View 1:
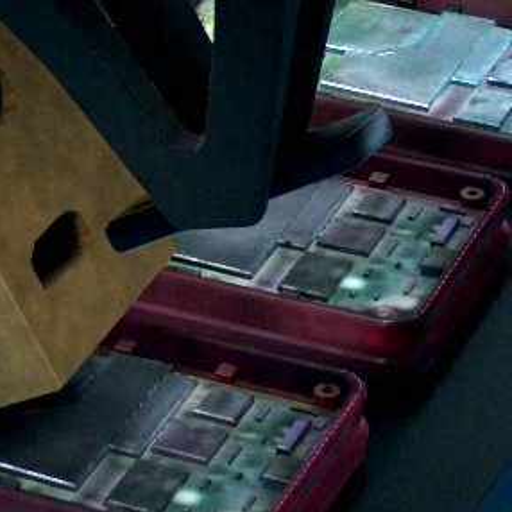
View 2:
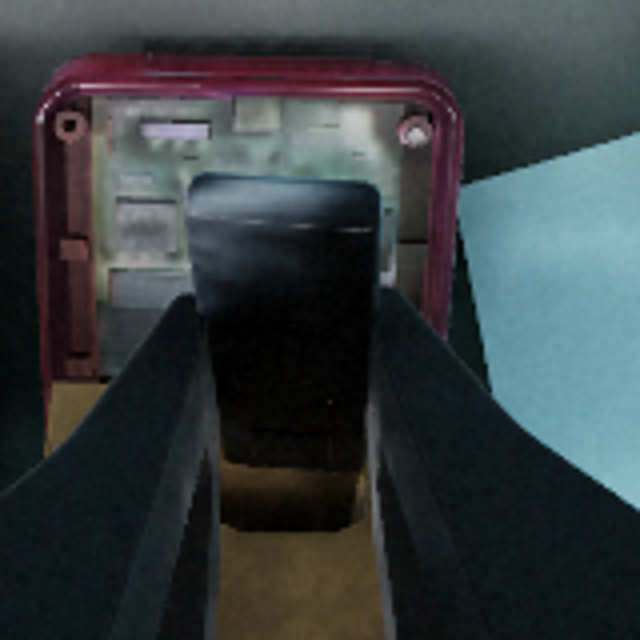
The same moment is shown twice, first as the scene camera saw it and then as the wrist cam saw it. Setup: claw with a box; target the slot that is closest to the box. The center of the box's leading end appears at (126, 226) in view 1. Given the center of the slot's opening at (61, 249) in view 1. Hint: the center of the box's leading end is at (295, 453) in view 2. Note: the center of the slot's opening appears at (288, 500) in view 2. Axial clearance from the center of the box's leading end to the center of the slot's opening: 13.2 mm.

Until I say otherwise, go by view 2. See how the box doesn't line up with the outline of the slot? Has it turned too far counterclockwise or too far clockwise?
clockwise
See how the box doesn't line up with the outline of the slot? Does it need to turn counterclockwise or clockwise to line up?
counterclockwise
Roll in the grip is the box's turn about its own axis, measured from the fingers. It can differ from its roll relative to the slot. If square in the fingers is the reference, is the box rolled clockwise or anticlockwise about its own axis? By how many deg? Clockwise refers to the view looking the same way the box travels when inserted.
7.3° clockwise
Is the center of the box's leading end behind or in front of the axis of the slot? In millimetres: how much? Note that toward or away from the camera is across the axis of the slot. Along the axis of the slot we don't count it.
0.4 mm in front
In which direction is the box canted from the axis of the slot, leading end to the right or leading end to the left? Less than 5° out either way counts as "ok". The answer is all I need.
ok
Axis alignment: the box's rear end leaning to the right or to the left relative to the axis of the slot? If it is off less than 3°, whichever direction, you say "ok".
left
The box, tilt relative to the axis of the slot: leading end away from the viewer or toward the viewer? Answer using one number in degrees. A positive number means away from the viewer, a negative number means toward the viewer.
+1.4
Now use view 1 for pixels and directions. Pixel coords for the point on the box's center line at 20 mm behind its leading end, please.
(231, 187)
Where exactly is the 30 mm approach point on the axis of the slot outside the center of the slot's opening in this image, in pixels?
(213, 200)
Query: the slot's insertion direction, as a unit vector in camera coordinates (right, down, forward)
[-0.78, 0.25, 0.58]
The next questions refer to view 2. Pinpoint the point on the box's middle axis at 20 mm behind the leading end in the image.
(290, 362)
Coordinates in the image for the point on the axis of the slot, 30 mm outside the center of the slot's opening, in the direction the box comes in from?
(302, 372)
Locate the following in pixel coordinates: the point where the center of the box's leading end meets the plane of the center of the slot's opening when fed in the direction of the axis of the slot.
(289, 502)
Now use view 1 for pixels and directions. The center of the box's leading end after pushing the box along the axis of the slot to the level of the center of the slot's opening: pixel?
(60, 247)
